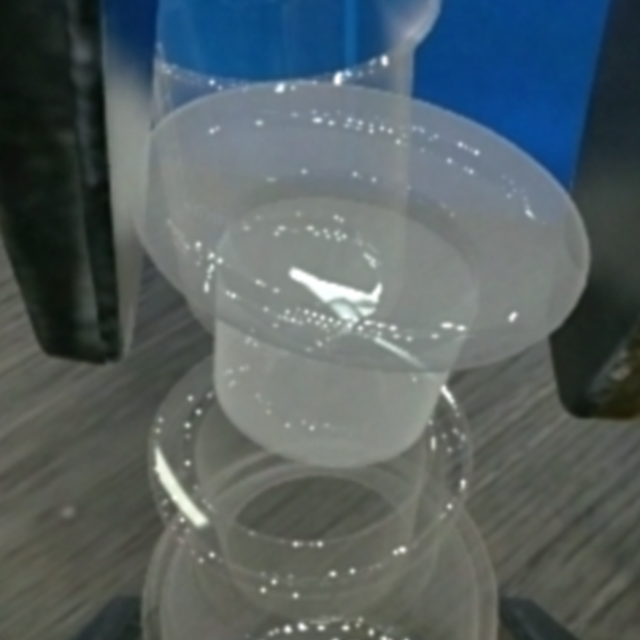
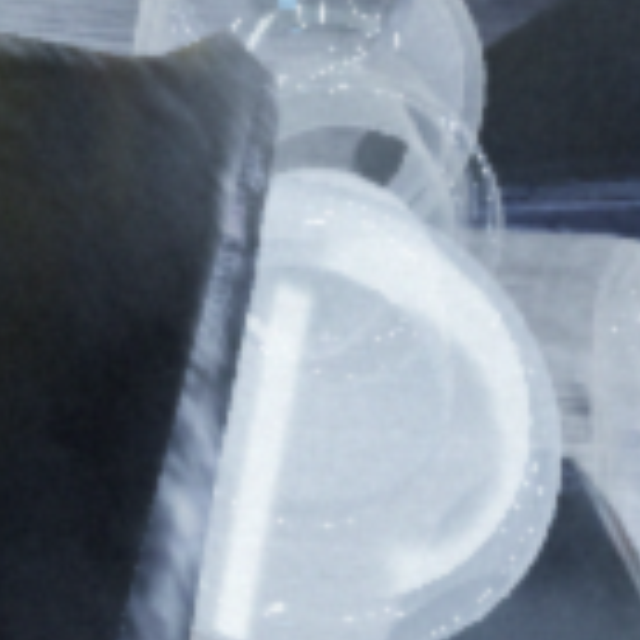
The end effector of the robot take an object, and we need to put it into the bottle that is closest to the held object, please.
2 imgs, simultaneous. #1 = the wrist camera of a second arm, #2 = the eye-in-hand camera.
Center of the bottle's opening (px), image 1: x=309, y=439

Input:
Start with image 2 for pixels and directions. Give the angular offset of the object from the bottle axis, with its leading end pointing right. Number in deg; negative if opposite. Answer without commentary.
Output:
12

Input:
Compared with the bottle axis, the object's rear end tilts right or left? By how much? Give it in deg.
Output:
Left, 12°
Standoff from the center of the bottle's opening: 6.4 mm
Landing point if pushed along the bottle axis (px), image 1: x=325, y=428
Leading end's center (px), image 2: x=324, y=276
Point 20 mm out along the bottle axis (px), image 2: x=369, y=382

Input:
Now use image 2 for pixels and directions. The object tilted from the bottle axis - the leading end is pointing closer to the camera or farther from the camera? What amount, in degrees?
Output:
Farther, 6°

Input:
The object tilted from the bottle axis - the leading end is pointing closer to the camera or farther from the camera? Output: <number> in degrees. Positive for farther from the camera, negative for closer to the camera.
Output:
6
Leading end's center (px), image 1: x=323, y=387
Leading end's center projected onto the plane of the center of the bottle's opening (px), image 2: x=317, y=237

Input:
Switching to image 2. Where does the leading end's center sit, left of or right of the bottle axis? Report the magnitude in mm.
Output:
Left, 2.1 mm

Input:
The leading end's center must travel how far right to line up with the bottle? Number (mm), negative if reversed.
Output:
2.1
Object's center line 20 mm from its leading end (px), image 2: x=292, y=422
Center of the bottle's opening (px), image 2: x=339, y=239

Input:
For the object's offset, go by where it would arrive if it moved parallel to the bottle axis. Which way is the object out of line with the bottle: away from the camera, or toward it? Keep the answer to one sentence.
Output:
It is out of line toward the camera.

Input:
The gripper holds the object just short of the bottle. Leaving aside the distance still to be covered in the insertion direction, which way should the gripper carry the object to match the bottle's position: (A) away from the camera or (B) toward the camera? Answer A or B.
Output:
A
